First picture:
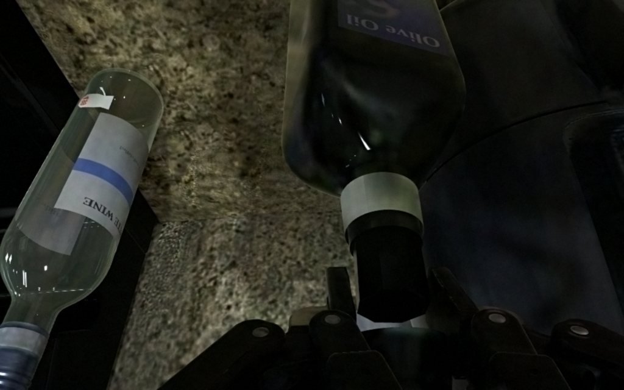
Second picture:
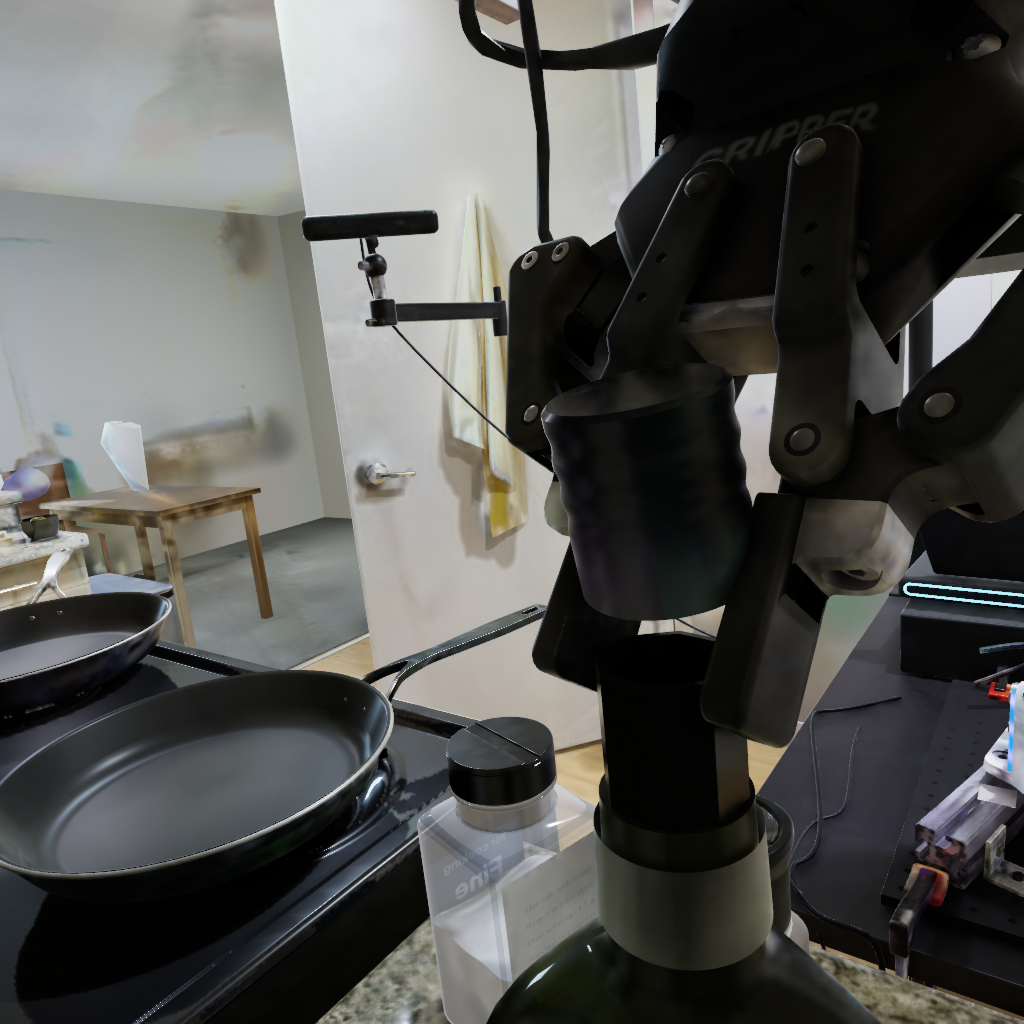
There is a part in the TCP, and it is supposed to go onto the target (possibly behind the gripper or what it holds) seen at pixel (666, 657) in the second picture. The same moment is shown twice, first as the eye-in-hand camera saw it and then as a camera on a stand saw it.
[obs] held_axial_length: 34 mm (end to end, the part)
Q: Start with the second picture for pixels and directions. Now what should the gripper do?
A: Tilt the part's rear end 6° right and 9° to the far side, pivoting on its leading end. Move the part 1.5 mm left and 4.4 mm to the near side. Then guide it straight on.
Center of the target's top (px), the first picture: (393, 307)
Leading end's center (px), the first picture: (396, 338)
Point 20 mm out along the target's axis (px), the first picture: (400, 364)
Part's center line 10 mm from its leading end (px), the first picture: (399, 372)
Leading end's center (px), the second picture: (669, 575)
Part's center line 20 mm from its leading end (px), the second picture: (649, 469)
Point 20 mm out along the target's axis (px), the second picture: (658, 546)
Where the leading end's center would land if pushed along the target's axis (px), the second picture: (674, 647)
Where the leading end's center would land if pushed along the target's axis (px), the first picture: (391, 300)

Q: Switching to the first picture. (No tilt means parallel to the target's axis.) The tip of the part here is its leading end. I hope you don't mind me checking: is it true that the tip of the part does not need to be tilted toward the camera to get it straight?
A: Yes
